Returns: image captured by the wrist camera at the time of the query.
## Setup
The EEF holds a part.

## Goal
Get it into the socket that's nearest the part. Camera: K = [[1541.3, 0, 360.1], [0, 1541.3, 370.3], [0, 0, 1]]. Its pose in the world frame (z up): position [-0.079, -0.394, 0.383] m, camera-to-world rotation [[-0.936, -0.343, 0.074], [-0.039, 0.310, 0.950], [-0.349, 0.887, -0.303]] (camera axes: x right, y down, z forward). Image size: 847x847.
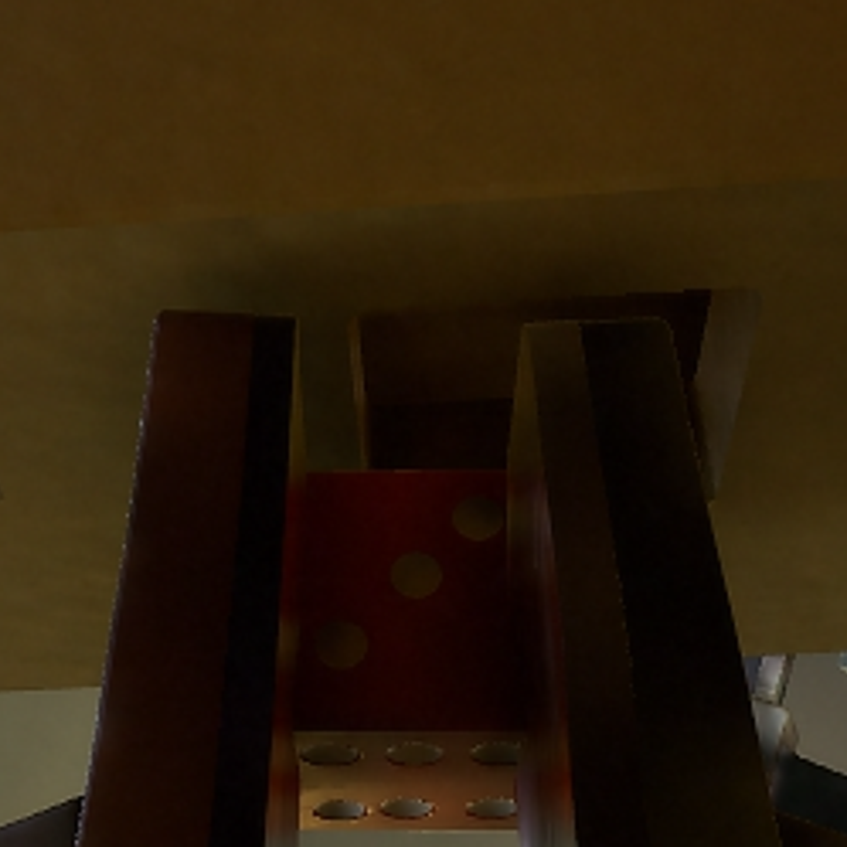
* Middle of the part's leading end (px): (406, 534)
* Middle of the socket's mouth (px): (546, 417)
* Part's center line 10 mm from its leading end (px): (406, 702)
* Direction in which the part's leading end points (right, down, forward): [0.02, -0.80, 0.60]
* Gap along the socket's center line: 3.6 mm
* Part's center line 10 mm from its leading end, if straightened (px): (411, 701)
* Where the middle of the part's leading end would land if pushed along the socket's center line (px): (404, 479)
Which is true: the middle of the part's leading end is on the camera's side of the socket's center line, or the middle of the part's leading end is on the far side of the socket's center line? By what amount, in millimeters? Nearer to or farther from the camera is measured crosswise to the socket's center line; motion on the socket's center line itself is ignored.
5.2 mm to the far side
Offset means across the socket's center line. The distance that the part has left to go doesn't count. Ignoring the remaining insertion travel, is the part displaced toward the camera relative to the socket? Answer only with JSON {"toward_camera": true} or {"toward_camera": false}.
{"toward_camera": false}
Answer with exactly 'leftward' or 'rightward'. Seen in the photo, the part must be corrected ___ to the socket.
rightward
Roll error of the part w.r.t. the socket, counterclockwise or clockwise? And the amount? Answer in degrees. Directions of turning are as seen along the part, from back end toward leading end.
2.4° clockwise
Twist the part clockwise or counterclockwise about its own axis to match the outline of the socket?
Counterclockwise
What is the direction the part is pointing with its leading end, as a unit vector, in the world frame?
[0.30, 0.32, -0.90]
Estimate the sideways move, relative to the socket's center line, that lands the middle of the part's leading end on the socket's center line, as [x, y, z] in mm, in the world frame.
[-6.1, -5.9, -4.5]
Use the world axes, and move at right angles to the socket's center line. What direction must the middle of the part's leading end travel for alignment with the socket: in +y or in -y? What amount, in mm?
5.9 mm -y
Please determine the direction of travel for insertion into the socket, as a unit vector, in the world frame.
[0.33, 0.33, -0.88]
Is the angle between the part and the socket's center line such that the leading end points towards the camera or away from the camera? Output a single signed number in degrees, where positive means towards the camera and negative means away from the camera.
0.5
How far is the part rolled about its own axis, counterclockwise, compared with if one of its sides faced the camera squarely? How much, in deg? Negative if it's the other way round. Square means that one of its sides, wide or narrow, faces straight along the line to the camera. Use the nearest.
0.9
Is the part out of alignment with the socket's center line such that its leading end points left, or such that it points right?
Right
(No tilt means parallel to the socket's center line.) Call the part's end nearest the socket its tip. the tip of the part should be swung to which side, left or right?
left
